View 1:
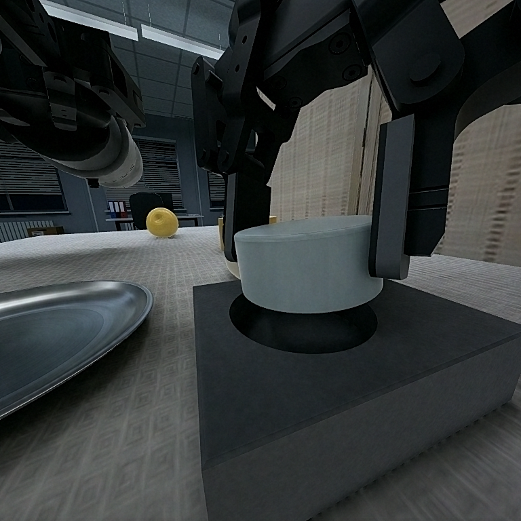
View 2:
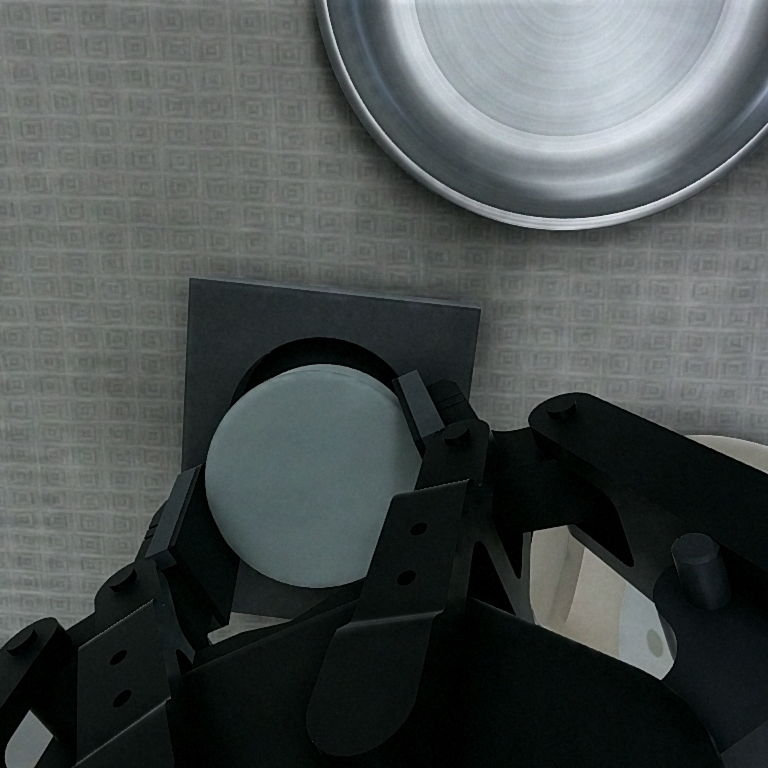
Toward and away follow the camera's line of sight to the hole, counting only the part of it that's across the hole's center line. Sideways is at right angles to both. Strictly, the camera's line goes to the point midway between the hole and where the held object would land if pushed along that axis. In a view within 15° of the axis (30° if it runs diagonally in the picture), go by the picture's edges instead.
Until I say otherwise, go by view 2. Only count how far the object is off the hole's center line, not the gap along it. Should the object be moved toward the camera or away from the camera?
toward the camera

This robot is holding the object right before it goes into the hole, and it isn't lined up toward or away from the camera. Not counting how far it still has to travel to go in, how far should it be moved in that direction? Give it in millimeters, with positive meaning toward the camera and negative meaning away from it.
+3.8 mm

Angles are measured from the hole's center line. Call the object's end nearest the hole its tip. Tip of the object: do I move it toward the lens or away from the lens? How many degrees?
Toward the lens, 6°

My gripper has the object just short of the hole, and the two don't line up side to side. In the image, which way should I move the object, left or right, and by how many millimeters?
Left, 4.1 mm

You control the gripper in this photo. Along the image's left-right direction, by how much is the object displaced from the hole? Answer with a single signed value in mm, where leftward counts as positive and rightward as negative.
-4.1 mm
